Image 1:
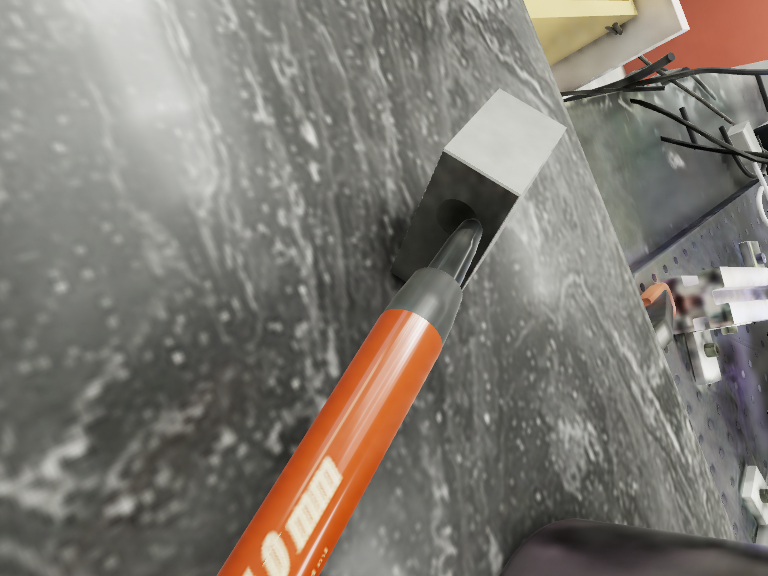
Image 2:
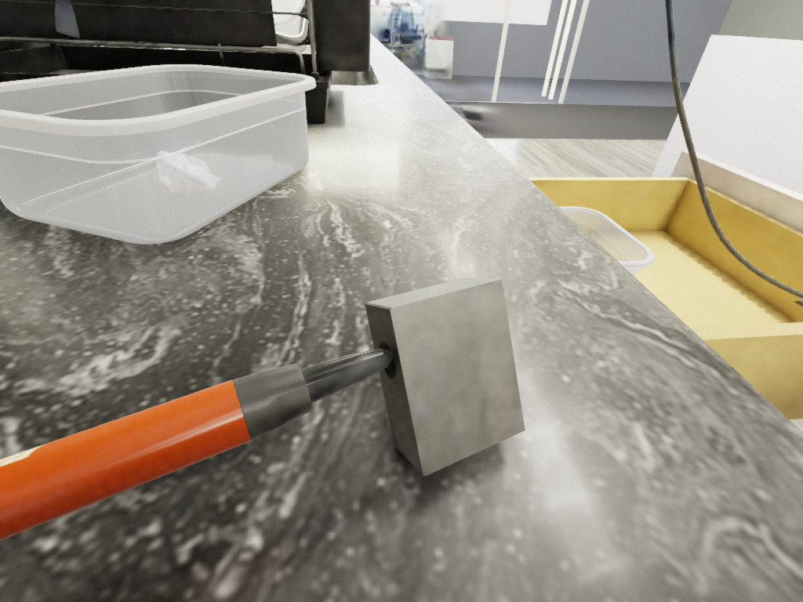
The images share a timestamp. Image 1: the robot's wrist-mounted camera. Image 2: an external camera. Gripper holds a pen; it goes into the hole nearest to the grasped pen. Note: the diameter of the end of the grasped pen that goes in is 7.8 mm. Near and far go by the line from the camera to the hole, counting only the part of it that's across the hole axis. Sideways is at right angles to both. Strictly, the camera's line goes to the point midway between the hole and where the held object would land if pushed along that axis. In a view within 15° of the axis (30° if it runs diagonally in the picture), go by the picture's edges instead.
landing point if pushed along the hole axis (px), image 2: [391, 354]
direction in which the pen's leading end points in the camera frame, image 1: [0.44, -0.66, 0.61]
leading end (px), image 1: [475, 221]
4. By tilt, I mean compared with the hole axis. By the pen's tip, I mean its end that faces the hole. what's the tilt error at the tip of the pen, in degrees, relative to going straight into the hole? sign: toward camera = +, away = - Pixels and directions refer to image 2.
-3.3°
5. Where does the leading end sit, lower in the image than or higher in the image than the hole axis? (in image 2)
higher
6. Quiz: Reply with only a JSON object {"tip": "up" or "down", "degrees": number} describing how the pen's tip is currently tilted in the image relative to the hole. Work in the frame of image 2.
{"tip": "up", "degrees": 2.7}
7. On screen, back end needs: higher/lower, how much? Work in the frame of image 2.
Higher, 2.7°
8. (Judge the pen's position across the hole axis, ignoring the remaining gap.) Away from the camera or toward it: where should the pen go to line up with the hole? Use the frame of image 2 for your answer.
Away from it
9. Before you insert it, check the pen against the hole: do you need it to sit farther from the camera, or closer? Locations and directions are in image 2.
Farther
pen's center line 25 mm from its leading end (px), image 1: [433, 294]
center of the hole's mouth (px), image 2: [387, 360]
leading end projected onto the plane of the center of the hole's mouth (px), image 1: [475, 221]
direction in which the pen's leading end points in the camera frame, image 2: [0.86, -0.26, 0.43]
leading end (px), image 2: [391, 354]
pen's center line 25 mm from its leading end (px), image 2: [294, 390]
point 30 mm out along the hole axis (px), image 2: [271, 397]
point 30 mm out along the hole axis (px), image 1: [395, 298]
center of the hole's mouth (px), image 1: [456, 219]
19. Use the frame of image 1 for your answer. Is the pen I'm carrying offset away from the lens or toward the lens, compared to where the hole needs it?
It's offset toward the lens.
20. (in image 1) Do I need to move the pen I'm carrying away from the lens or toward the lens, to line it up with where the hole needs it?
I need to move it away from the lens.
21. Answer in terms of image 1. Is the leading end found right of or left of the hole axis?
right
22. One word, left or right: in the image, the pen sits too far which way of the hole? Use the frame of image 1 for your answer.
right
